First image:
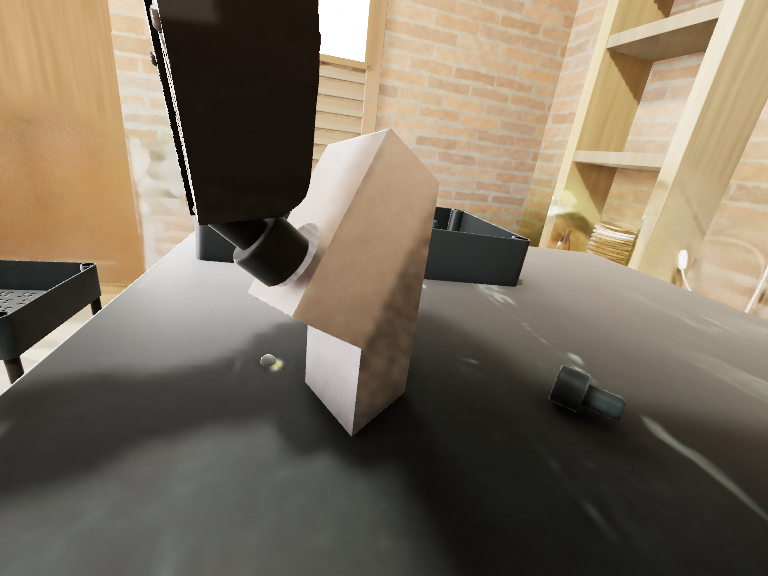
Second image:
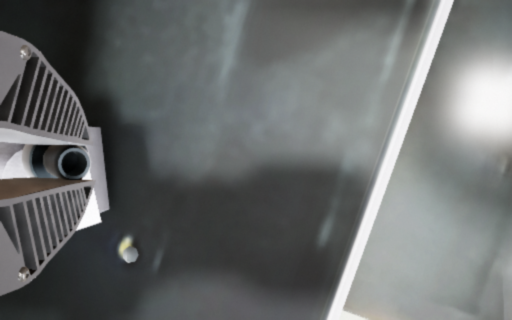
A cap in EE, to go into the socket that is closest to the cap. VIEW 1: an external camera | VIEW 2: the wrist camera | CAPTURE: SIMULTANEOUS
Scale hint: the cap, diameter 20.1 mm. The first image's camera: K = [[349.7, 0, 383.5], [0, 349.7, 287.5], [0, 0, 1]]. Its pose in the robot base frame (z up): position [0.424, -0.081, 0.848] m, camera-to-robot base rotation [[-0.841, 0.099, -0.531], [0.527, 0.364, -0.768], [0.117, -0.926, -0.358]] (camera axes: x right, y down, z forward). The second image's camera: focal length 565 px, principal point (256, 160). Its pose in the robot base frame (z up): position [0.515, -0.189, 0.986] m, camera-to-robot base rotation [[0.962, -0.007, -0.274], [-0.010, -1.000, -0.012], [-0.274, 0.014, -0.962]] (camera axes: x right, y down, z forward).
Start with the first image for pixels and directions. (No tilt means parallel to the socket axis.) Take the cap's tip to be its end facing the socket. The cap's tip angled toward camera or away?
toward
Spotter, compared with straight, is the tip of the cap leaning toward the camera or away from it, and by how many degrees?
Toward the camera, 3°
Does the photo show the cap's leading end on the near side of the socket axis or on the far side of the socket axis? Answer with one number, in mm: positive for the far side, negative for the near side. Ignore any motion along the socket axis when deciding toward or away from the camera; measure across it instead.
-8.3
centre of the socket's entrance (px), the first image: (295, 253)
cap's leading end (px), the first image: (288, 263)
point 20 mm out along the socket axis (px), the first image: (244, 223)
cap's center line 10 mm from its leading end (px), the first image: (264, 243)
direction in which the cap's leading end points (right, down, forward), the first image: [0.59, 0.56, 0.58]
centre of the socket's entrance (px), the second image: (38, 180)
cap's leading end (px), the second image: (51, 157)
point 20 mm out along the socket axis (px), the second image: (60, 182)
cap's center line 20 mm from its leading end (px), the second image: (65, 161)
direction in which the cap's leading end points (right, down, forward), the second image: [-0.54, -0.07, 0.84]
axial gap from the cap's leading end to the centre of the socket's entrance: 4.2 mm
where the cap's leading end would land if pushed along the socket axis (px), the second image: (46, 157)
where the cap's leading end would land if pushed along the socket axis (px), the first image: (298, 268)
